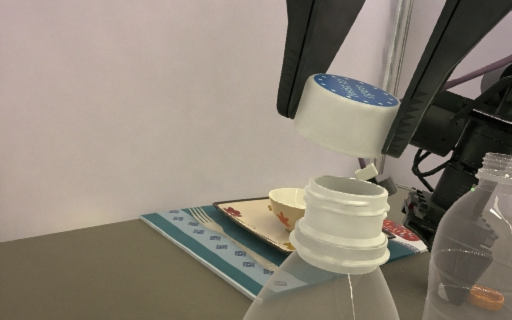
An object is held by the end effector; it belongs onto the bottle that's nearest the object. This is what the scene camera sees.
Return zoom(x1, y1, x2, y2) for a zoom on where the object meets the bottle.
zoom(230, 40, 420, 230)
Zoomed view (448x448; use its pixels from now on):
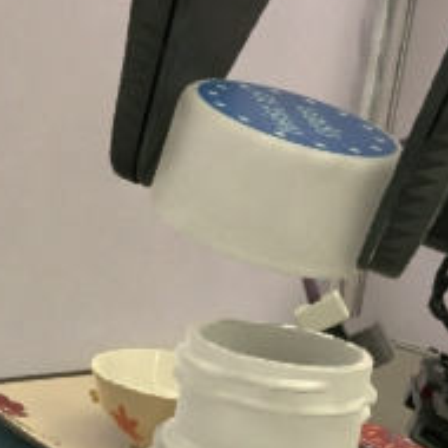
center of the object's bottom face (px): (257,225)
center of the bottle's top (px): (279,341)
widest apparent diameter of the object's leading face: 231 px
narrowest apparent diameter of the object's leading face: 75 px
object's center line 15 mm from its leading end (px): (294,120)
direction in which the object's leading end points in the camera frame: [-0.23, 0.87, 0.43]
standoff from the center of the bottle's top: 15.1 mm
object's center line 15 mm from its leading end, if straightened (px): (274,112)
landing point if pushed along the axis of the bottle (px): (241,333)

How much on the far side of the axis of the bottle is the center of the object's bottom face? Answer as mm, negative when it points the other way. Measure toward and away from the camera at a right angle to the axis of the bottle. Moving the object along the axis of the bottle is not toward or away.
0.9

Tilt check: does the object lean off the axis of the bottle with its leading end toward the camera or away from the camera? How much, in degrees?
away, 12°

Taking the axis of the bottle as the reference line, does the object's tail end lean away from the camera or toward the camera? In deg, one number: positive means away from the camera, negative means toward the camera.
-12

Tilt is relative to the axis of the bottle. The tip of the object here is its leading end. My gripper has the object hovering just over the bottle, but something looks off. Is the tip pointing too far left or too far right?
Too far left.

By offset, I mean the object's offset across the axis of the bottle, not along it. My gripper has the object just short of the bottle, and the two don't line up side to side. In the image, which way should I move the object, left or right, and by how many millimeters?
Right, 5.2 mm

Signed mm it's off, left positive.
5.2 mm
